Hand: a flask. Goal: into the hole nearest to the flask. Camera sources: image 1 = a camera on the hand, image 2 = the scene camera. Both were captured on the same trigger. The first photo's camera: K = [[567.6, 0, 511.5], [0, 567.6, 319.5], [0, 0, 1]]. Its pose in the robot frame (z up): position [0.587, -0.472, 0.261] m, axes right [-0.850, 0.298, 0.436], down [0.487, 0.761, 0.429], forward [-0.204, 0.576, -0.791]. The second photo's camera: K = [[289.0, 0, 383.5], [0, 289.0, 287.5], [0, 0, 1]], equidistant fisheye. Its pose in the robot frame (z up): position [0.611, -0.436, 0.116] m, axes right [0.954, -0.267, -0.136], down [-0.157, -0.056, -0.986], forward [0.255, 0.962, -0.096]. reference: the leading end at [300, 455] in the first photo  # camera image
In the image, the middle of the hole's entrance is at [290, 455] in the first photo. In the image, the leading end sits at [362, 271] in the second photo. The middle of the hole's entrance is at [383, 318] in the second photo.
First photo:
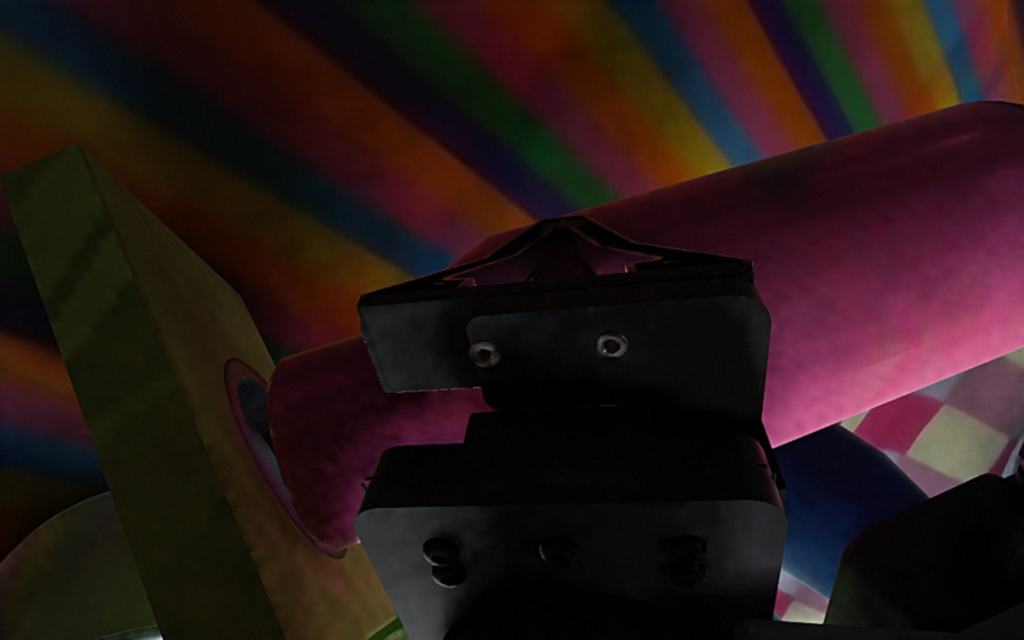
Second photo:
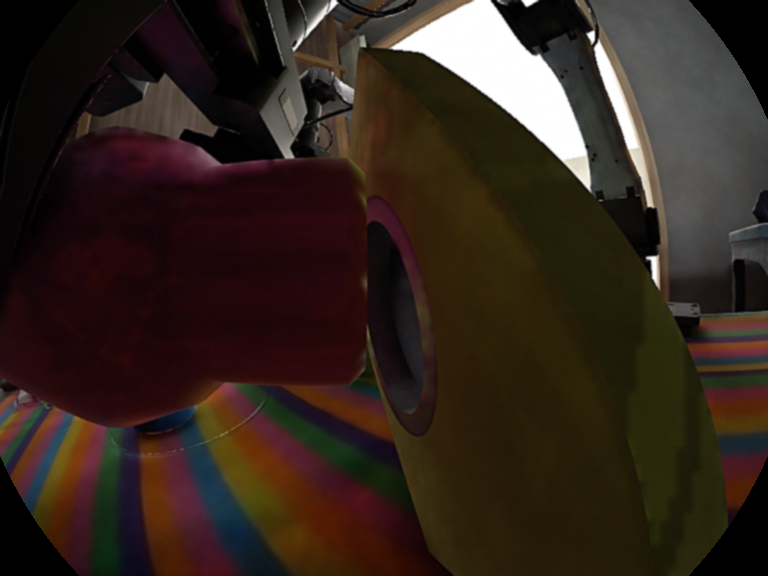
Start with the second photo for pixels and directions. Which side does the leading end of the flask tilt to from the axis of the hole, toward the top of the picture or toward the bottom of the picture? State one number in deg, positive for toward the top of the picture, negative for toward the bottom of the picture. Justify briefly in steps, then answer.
Leading end at [362, 271]
50 mm back along its center line: [193, 274]
If it were straight, that would be at [184, 300]
The difference has a component of 27.6 px toward the top of the picture
At about 3.54 px/mm, that's 27.6 / 3.54 = 7.8 mm
Its rear end leans asin(7.8 / 50) = 9° that way, so its leading end points toward the bottom of the picture
So: -9

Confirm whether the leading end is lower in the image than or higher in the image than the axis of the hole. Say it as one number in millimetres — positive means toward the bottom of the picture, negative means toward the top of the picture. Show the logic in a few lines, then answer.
Leading end at [362, 271], hole at [383, 318]
Gap along the axis ≈ 6.6 mm
Pushed straight in, it lands at [385, 268]
Its miss has a component of 49.3 px toward the top of the picture
Scale that way ≈ 3.41 px/mm
Offset = 49.3 / 3.41 = 14.5 mm
So: -14.5

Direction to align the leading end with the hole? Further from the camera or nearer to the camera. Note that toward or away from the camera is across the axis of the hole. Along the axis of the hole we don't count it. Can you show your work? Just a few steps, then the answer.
The second photo: leading end at [362, 271], hole at [383, 318]
The first photo: leading end at [300, 455], hole at [290, 455]
Let g be the gap along the axis, d the offset away from the second photo's camera, and s the offset downward in the second photo
s ≈ -14.5 mm
In the second photo it looks 3.4 mm out along the axis: 0.97 g + 0.24 d + 0.02 s = 3.4
In the first photo it looks 1.6 mm across the axis (down is positive): 0.72 d - 0.69 s = 1.6
Solving: g = 6.7 mm, d = -11.7 mm
So: further

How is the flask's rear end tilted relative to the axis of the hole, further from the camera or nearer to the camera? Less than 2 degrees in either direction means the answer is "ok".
further

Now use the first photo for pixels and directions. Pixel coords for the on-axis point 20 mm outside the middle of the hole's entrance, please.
[344, 424]

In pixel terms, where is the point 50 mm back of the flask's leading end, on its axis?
[457, 402]

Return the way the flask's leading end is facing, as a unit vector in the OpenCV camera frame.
[-0.94, 0.30, -0.18]

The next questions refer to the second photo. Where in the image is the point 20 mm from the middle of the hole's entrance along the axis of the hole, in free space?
[320, 330]

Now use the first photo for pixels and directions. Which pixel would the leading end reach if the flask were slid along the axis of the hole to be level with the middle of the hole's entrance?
[279, 467]
